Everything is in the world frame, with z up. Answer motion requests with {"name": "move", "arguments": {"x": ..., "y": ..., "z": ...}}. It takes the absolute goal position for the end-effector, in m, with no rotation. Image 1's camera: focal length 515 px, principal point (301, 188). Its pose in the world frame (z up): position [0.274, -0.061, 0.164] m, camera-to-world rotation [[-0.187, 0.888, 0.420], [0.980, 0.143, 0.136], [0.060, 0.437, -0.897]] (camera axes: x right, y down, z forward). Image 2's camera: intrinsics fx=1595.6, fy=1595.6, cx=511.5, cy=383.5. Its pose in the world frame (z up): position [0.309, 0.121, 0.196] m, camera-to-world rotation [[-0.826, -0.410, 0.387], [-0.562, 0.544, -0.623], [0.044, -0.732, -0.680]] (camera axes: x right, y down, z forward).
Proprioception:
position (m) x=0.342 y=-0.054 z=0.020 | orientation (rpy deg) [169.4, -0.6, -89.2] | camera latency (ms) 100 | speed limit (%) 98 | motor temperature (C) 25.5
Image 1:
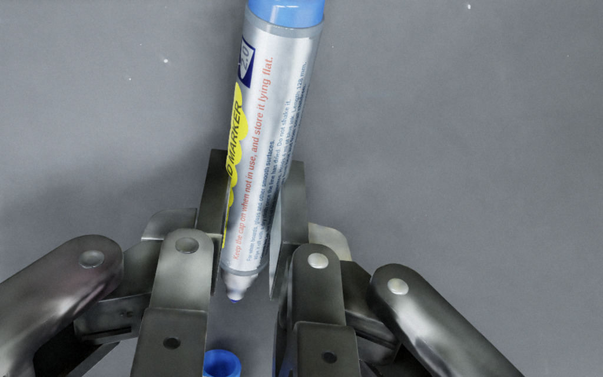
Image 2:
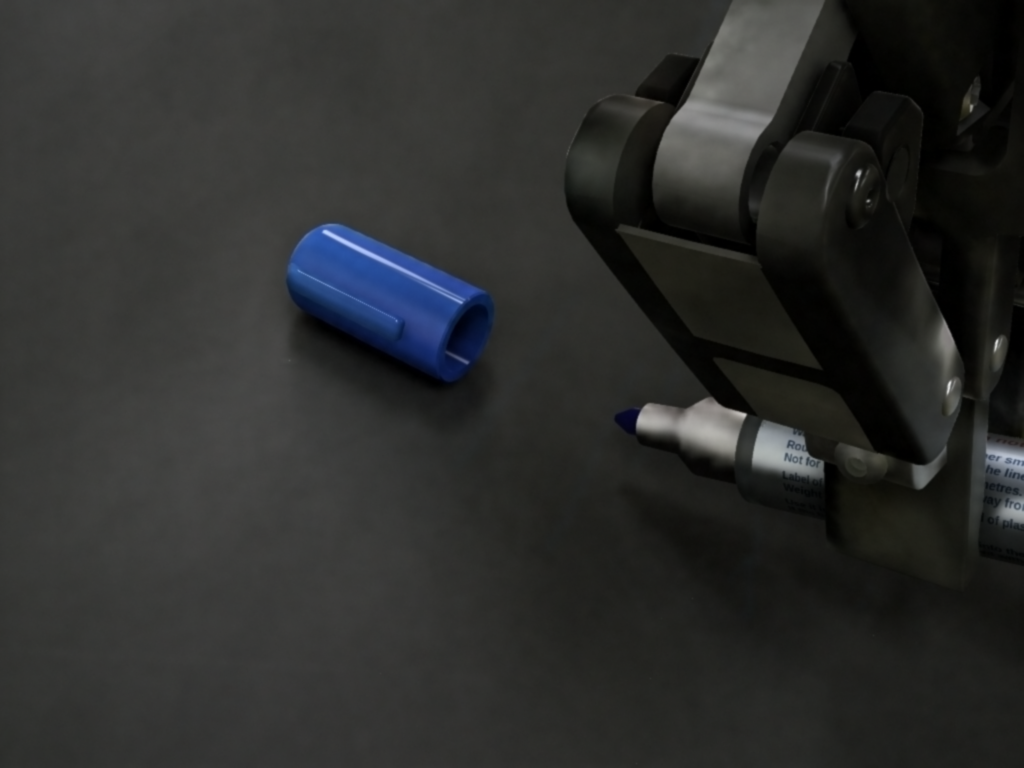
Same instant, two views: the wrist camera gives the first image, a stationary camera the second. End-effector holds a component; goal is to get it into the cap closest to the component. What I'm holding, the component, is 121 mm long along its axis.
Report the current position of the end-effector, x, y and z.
x=0.342 y=-0.054 z=0.020
